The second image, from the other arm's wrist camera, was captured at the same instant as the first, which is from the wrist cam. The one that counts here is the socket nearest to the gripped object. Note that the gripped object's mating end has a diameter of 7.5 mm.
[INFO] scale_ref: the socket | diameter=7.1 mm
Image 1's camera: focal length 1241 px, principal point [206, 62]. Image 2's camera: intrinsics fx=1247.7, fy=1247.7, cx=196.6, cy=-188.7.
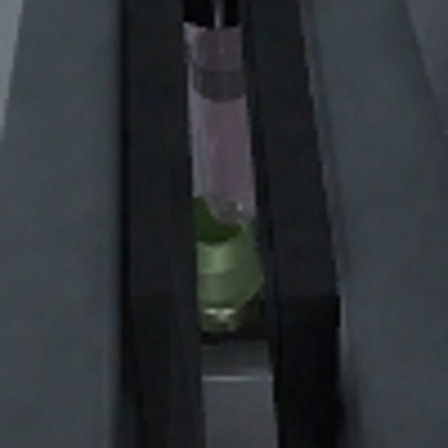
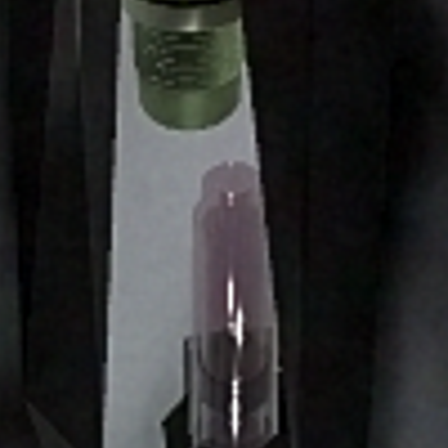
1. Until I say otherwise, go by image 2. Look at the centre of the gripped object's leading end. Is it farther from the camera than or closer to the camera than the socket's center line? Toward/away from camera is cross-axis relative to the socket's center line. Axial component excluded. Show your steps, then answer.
Image 2: leading end at [234, 183], socket at [190, 100]
Image 1: leading end at [235, 204], socket at [212, 217]
Let g be the gap along the axis, d the offset away from image 2's camera, and s the offset to the right in image 2
s ≈ 3.6 mm
In image 2 it looks 6.8 mm out along the axis: 0.8 g - 0.6 d + 0.01 s = 6.8
In image 1 it looks 2.4 mm across the axis (right is positive): -1.0 d + 0.02 s = 2.4
Solving: g = 6.7 mm, d = -2.3 mm
Answer: Closer
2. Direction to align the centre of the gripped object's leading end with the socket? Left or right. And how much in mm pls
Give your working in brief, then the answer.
Leading end at [234, 183], socket at [190, 100]
Gap along the axis ≈ 6.7 mm
Pushed straight in, it lands at [234, 118]
Its miss has a component of 43.8 px right
Scale that way ≈ 12.29 px/mm
Offset = 43.8 / 12.29 = 3.6 mm
Answer: 3.6 mm left
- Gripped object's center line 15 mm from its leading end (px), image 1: [227, 109]
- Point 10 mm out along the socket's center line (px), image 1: [207, 160]
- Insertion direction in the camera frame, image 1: [0.06, 0.69, 0.72]
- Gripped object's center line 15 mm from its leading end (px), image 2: [234, 318]
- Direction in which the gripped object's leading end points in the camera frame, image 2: [-0.01, -0.91, -0.41]
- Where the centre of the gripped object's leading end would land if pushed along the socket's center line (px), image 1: [237, 241]
